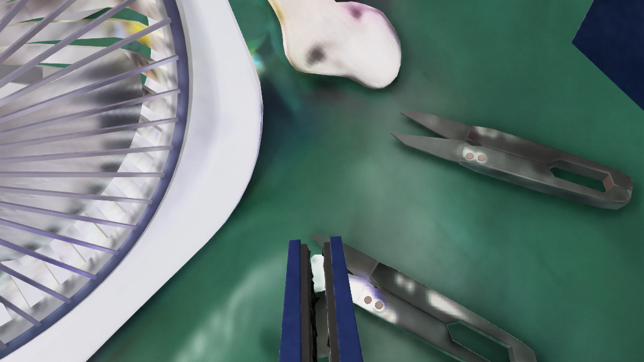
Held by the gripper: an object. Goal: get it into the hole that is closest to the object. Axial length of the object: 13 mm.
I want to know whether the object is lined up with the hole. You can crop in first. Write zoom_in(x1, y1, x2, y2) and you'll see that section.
zoom_in(280, 230, 380, 330)
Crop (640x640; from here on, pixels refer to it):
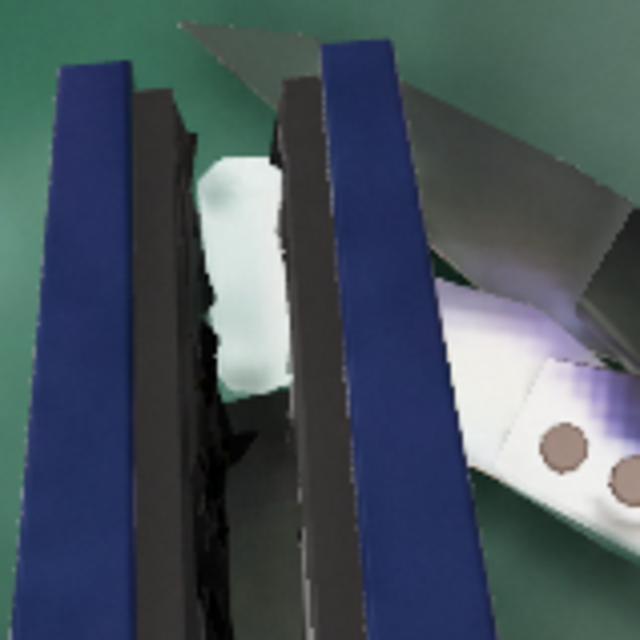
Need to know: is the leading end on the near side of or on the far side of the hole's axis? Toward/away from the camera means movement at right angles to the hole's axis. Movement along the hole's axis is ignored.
Near side
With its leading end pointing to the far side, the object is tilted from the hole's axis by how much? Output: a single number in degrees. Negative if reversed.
-13
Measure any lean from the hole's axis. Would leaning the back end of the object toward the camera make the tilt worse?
No
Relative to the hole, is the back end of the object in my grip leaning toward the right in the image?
Yes
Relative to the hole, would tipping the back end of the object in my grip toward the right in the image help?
No
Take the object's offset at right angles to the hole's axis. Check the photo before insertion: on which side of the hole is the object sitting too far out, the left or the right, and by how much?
The right, 4.1 mm
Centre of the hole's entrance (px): [208, 461]
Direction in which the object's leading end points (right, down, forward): [0.09, 0.96, 0.27]
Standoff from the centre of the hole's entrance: 0.0068 m
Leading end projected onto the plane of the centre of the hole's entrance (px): [289, 476]
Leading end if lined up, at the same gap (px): [184, 370]
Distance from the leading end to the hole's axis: 0.0050 m
